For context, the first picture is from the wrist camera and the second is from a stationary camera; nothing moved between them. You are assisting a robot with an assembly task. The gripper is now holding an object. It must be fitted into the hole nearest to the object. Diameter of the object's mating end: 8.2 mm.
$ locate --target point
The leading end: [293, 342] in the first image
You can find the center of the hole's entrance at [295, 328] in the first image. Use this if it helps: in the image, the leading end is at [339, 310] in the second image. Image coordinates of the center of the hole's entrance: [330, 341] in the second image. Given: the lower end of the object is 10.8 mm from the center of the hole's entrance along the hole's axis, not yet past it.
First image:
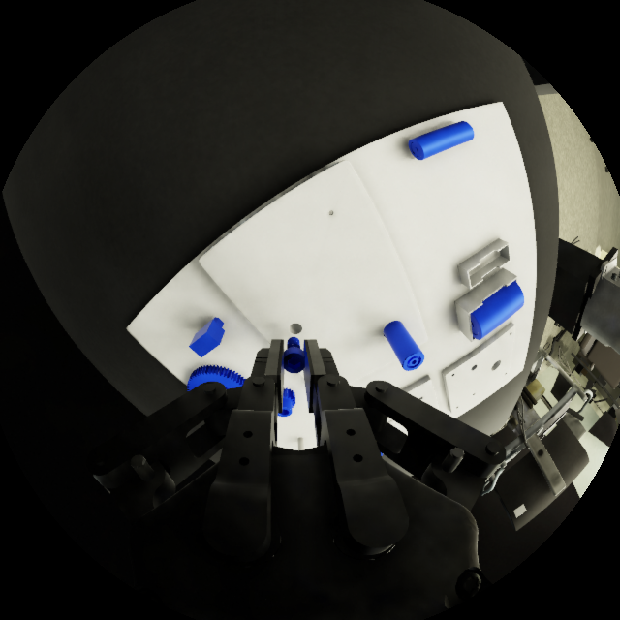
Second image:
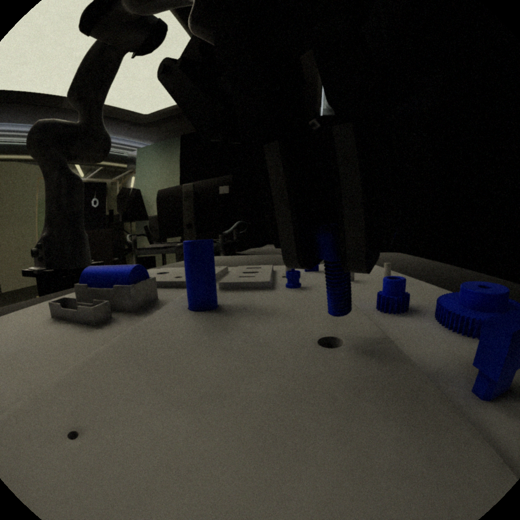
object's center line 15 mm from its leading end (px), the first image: [293, 352]
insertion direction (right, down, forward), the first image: [-0.08, -0.50, 0.86]
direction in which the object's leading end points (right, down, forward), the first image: [-0.08, -0.26, 0.96]
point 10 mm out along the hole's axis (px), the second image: [332, 314]
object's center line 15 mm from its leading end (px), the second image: [337, 269]
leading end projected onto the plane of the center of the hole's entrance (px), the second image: [338, 339]
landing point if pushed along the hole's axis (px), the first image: [293, 332]
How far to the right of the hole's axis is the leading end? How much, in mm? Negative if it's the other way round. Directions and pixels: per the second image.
2.5
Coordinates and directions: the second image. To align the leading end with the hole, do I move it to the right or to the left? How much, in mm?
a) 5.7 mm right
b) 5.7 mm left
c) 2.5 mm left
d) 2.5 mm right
c
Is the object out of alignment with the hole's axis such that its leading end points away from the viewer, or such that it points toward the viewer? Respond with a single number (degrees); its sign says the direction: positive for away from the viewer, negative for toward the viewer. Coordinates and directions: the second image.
14
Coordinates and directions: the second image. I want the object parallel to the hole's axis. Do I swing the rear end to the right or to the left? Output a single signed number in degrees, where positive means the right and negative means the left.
5
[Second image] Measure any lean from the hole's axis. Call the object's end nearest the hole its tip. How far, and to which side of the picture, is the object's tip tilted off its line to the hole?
5° to the right
